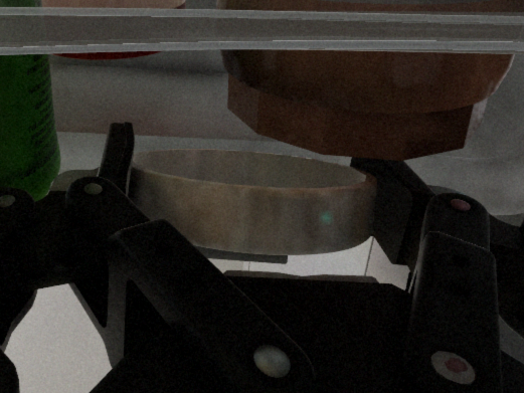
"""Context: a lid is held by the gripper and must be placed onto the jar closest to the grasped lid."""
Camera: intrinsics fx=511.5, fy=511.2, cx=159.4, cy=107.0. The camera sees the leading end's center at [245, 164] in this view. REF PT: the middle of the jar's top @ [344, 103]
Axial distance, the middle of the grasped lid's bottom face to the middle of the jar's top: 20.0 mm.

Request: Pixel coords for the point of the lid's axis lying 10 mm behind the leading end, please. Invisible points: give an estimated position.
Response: [243, 197]
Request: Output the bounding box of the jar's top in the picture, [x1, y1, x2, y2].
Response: [227, 66, 480, 160]
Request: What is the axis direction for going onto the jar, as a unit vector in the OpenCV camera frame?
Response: [-0.02, -0.92, -0.39]
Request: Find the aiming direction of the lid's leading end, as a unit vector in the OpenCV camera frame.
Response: [0.05, -1.00, -0.04]
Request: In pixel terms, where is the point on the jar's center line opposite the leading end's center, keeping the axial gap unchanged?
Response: [336, 164]
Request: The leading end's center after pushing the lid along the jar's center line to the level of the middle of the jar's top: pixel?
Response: [248, 103]
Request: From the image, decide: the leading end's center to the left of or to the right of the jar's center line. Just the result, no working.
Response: Left
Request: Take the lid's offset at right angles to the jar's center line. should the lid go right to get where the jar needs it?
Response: yes
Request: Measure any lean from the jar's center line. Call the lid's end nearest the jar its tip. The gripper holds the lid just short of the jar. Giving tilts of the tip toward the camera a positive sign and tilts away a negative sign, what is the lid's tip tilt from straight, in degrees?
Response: -21°
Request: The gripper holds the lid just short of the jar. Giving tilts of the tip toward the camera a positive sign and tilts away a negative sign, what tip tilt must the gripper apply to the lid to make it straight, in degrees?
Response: +21°
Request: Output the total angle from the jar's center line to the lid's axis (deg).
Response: 21
